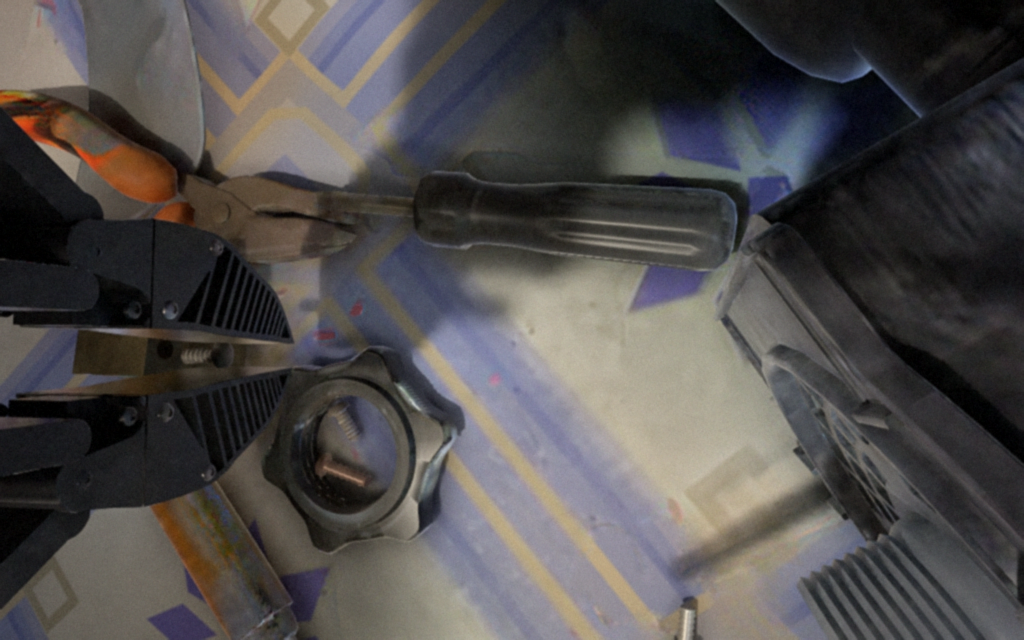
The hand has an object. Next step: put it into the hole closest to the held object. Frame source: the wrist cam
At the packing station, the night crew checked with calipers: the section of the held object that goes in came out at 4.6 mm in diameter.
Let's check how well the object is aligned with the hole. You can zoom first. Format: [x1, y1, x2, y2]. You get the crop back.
[100, 270, 270, 440]
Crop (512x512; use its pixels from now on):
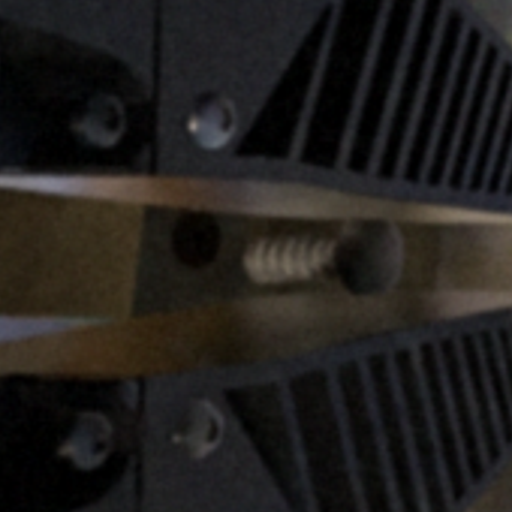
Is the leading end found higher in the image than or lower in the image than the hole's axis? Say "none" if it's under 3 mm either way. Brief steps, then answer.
Leading end at [244, 260], hole at [196, 239]
Gap along the axis ≈ 11.3 mm
Pushed straight in, it lands at [156, 258]
Its miss has a component of 20.4 px down in the image
Scale that way ≈ 9.71 px/mm
Offset = 20.4 / 9.71 = 2.1 mm
Final answer: none
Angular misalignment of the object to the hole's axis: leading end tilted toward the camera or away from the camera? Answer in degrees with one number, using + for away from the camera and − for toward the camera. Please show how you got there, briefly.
Leading end at [244, 260]
10 mm back along its center line: [332, 256]
If it were straight, that would be at [325, 262]
The difference has a component of 7.3 px away from the camera
At about 7.84 px/mm, that's 7.3 / 7.84 = 0.9 mm
Its back end leans asin(0.9 / 10) = 5° that way, so its leading end points toward the camera
Final answer: -5
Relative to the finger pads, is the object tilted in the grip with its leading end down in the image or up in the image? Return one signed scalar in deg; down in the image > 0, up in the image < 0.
+4
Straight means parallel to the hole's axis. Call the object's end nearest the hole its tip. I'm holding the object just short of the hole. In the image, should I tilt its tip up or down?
Up
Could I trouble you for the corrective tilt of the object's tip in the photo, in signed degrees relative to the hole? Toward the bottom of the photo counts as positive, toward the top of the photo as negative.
-3°
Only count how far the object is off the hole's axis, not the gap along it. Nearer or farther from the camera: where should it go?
farther
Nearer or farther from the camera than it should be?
nearer
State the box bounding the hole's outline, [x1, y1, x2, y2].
[170, 209, 221, 269]
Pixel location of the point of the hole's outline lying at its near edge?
[170, 238]
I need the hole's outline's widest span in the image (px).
60 px
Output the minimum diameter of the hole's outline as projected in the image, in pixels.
50 px
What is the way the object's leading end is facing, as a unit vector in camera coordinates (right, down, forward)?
[-0.98, 0.05, 0.19]
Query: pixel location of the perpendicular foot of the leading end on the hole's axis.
[283, 240]
